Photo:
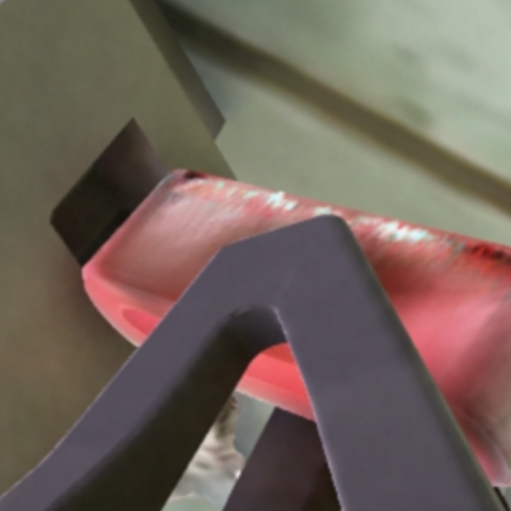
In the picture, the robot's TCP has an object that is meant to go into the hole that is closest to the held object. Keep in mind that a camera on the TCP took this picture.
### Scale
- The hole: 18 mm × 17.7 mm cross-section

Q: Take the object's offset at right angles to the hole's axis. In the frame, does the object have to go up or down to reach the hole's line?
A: It has to go up in the frame.
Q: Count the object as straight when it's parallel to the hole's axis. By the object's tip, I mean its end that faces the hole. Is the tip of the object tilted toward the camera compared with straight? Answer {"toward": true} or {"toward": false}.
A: {"toward": false}
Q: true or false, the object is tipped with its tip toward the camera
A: false
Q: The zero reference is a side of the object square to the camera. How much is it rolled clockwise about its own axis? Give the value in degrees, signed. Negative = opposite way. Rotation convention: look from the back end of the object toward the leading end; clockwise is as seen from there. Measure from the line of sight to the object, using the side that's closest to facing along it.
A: 30
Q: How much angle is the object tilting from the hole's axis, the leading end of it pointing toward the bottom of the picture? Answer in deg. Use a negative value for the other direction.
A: -5
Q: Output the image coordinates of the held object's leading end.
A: (135, 256)
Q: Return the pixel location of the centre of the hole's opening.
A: (125, 218)
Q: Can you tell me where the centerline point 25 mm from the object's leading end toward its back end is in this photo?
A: (270, 298)
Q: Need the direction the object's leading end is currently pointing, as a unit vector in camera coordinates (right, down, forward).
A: [-0.66, -0.12, 0.74]
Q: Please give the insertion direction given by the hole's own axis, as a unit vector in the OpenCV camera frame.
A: [-0.74, -0.05, 0.67]
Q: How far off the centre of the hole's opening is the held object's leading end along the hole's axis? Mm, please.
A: 2.7 mm
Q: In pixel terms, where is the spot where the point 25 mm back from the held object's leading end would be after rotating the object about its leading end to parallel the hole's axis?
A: (287, 281)
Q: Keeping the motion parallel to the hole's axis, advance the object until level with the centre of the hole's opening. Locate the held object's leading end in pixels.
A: (121, 253)
